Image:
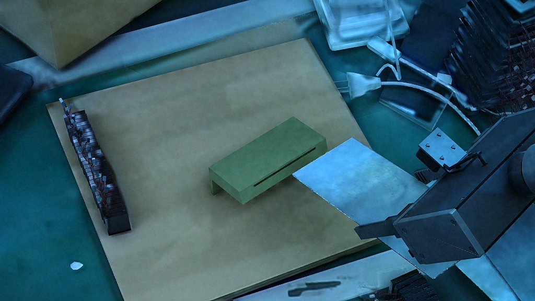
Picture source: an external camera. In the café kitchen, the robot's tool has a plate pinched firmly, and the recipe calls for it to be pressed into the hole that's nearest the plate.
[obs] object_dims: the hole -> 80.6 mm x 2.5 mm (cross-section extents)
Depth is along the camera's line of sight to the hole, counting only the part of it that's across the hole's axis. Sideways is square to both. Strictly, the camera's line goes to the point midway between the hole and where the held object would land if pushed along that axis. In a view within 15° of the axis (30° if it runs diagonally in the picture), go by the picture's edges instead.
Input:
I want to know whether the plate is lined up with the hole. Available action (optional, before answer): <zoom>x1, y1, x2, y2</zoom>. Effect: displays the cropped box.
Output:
<zoom>230, 50, 450, 270</zoom>
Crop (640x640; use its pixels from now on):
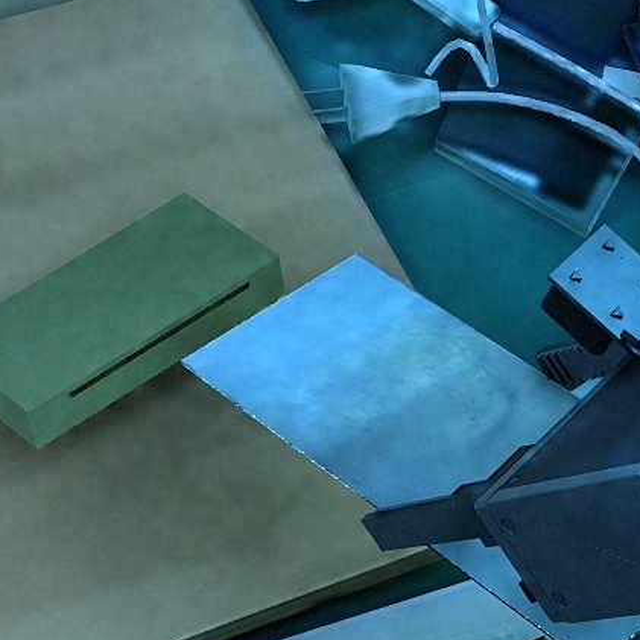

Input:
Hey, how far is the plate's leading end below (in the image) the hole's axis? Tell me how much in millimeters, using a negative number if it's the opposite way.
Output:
-31.3

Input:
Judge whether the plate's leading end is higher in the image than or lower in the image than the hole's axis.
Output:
Higher

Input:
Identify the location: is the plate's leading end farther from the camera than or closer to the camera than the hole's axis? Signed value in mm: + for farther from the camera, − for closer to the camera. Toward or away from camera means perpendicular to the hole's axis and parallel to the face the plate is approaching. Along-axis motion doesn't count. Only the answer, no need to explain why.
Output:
+6.4

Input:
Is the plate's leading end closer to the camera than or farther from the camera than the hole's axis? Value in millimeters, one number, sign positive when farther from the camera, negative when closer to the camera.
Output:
+6.4

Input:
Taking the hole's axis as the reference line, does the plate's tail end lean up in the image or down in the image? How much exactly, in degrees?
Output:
Down, 0.2°

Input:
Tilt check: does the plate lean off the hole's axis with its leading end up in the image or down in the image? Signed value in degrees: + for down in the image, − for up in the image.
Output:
-0.2

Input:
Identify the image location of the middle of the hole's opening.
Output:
(160, 339)

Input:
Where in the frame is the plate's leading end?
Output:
(269, 307)

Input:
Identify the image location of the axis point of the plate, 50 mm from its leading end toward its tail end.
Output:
(361, 370)

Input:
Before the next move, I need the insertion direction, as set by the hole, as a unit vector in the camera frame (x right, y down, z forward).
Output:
[-0.58, -0.42, 0.69]

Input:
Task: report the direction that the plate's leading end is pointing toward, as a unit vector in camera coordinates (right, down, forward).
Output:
[-0.58, -0.42, 0.70]

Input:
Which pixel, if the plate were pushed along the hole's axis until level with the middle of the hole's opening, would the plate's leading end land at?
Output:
(222, 274)
